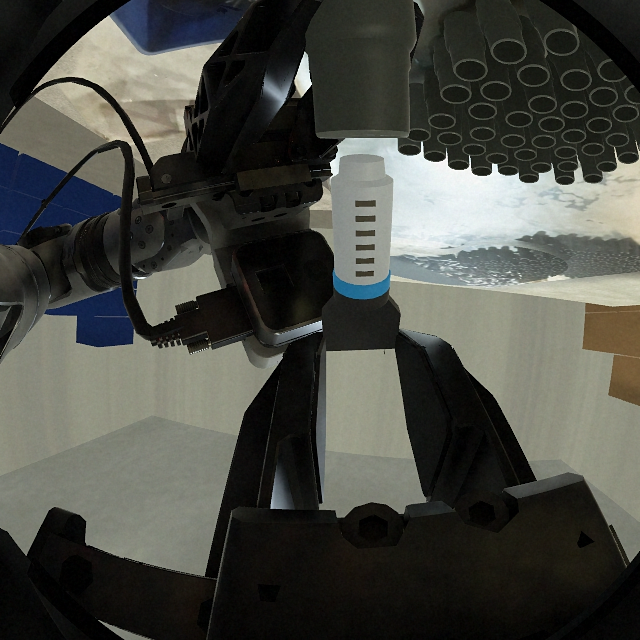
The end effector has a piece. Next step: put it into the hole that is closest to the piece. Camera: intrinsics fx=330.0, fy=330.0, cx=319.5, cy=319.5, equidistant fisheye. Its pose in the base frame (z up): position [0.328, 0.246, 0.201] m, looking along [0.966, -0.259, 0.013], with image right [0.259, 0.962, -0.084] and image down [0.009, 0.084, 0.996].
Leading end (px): [361, 158]
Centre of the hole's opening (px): [362, 136]
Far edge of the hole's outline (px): [362, 137]
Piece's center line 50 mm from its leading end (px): [360, 326]
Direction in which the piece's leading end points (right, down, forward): [-0.06, -0.77, -0.64]
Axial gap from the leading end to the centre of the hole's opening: 5.1 mm
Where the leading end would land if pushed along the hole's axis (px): [361, 136]
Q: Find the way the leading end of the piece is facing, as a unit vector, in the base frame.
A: [-0.64, 0.04, -0.77]
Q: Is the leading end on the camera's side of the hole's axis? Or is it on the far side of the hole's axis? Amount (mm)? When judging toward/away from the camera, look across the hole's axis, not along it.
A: Hard to tell from this view: somewhere between 13.0 mm to the camera's side and 17.0 mm to the far side. I'd look again from closer, or from another side.
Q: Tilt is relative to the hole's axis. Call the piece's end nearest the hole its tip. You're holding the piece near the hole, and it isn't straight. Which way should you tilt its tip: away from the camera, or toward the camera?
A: away
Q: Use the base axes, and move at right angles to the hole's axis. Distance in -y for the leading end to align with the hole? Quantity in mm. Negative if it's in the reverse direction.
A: -0.3
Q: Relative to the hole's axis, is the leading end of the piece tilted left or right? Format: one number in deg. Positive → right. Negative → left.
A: +1
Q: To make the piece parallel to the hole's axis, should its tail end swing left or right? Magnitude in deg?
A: Right, 1°
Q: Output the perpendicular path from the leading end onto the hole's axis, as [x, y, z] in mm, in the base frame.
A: [0.6, 0.3, -0.3]
